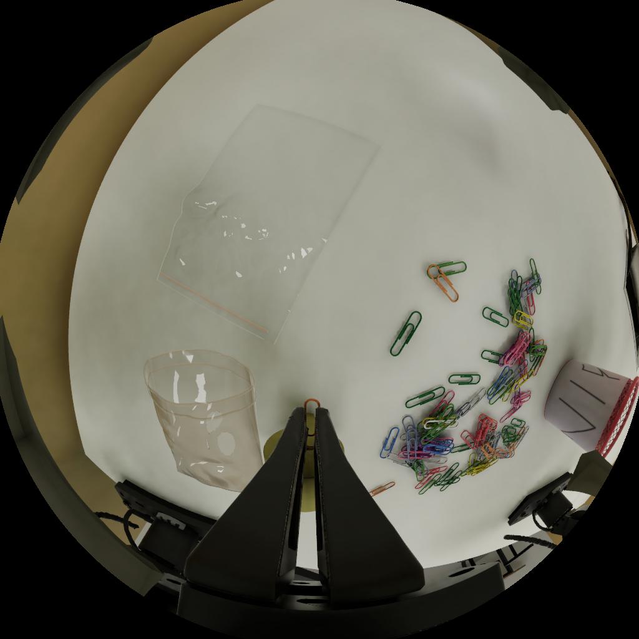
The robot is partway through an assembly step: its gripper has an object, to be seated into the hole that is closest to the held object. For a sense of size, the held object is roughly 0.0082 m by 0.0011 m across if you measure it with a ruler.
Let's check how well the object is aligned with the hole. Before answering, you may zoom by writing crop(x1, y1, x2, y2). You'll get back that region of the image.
crop(270, 380, 370, 480)
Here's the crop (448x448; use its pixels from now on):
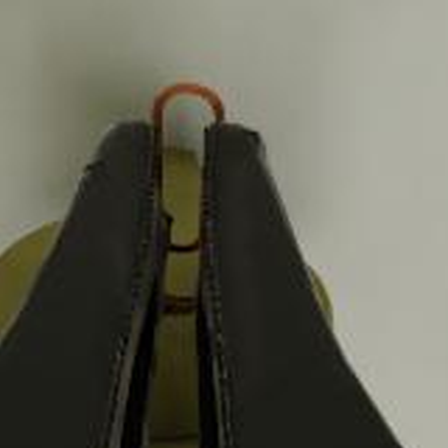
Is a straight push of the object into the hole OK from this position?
No. Swing the object's back end 6° further from the camera, pivoting on its leading end. Turn it 2° anticlockwise, as seen from its back end. Move the object 3.1 mm to the left and 5.0 mm further from the camera. Then slide it straight in.
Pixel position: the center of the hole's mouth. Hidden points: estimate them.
(151, 306)
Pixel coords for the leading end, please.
(179, 302)
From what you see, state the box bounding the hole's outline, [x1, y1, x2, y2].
[108, 297, 193, 315]
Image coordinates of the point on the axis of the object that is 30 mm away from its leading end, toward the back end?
(183, 94)
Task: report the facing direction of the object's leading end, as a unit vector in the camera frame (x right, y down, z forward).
[-0.04, 0.96, 0.28]
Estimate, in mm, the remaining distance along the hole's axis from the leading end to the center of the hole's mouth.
5.3 mm
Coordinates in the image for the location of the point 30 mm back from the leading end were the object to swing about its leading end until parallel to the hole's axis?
(182, 75)
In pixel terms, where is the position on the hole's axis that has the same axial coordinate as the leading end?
(151, 274)
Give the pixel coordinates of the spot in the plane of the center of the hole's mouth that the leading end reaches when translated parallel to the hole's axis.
(178, 335)
